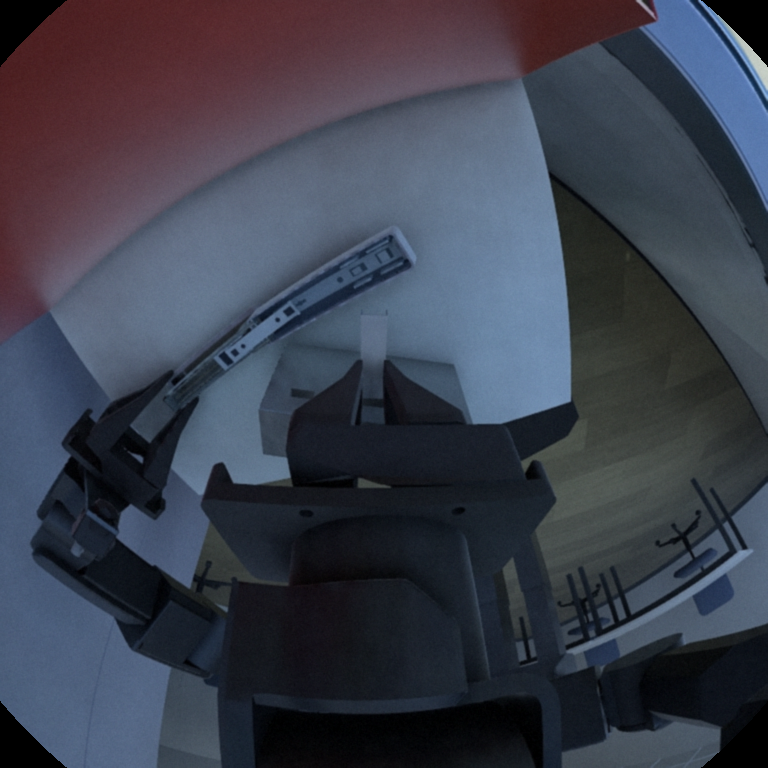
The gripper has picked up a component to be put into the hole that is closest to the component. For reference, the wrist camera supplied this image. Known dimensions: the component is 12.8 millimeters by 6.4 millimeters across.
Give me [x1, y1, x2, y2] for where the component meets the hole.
[290, 330, 420, 460]
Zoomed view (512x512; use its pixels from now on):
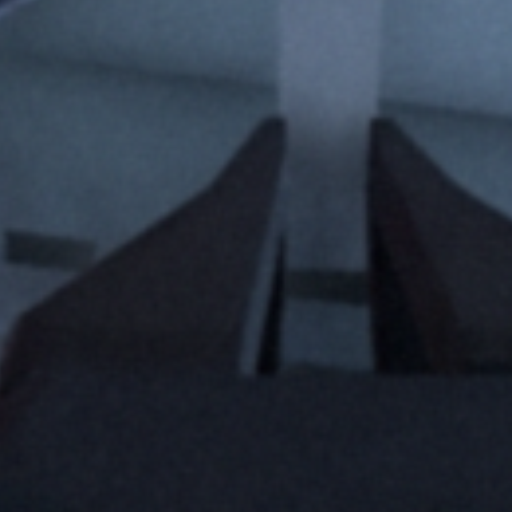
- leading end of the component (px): [324, 255]
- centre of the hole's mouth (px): [321, 284]
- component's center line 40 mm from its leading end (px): [330, 9]
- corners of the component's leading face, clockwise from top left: [281, 241], [368, 243], [369, 270], [279, 269]
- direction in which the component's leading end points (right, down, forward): [-0.04, 0.80, 0.59]
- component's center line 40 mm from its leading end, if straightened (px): [369, 11]
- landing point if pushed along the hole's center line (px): [321, 276]
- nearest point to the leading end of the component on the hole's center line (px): [325, 263]
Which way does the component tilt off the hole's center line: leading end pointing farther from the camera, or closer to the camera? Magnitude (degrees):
farther, 1.0°
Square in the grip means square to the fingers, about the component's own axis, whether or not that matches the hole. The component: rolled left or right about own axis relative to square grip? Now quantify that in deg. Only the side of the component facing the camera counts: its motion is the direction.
left, 1.5°
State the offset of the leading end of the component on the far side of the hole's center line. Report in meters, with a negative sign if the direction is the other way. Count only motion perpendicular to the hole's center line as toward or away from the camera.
0.002
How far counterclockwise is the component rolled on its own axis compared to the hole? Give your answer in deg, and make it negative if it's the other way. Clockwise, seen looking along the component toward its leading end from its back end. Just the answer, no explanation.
0.2
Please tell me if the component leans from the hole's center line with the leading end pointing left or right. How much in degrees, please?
right, 7.3°
